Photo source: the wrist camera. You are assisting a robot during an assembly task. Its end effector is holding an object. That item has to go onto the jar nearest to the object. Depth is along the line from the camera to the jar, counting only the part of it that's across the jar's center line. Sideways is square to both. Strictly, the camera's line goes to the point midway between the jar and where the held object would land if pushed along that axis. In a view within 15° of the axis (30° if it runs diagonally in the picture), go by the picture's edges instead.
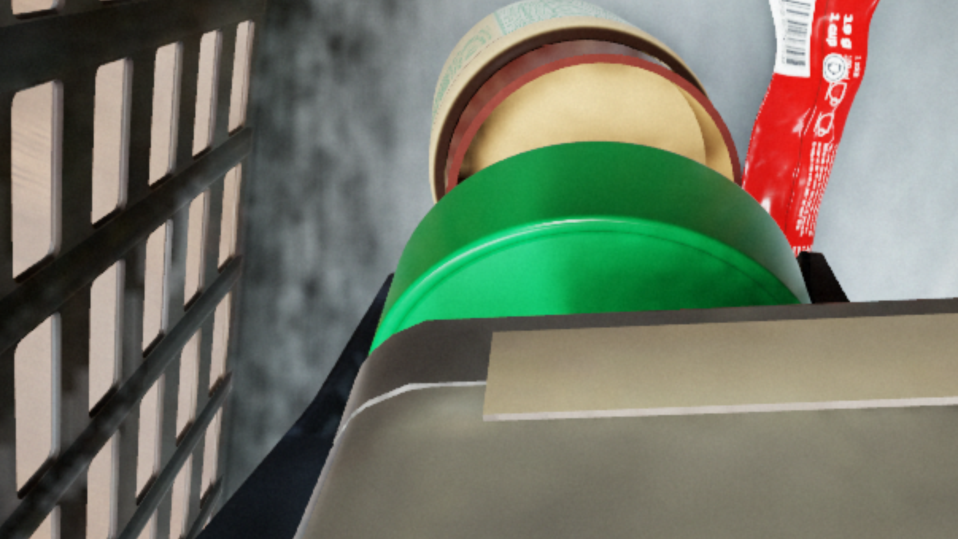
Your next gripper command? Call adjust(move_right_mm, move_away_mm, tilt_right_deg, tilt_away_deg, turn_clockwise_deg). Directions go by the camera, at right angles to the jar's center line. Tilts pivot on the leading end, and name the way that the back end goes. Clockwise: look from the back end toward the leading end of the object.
adjust(8.8, -5.6, 13, -6, 0)
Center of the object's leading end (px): (597, 329)
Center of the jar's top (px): (597, 206)
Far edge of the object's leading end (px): (665, 466)
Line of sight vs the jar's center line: 21°
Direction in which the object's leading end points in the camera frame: [0.02, -0.53, 0.85]
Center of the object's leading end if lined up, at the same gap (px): (635, 278)
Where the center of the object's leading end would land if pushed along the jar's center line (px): (567, 248)
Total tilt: 14°
